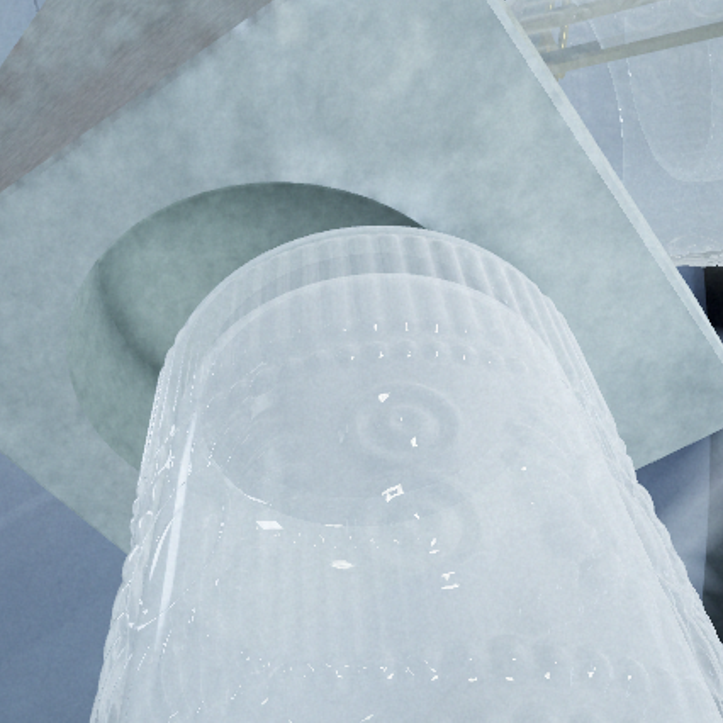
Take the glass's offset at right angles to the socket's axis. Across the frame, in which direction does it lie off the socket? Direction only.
right

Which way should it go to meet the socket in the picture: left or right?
Left

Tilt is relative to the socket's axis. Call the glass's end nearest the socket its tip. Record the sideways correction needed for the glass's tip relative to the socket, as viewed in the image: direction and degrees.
Right, 2°

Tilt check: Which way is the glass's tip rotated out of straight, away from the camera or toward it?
The tip is rotated 2° toward the camera.

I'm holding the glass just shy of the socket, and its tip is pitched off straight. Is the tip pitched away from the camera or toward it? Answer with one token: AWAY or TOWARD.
TOWARD

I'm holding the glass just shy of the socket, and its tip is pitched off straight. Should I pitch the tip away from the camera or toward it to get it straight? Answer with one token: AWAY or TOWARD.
AWAY

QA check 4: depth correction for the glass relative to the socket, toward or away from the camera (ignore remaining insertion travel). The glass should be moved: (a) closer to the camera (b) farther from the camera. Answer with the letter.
a
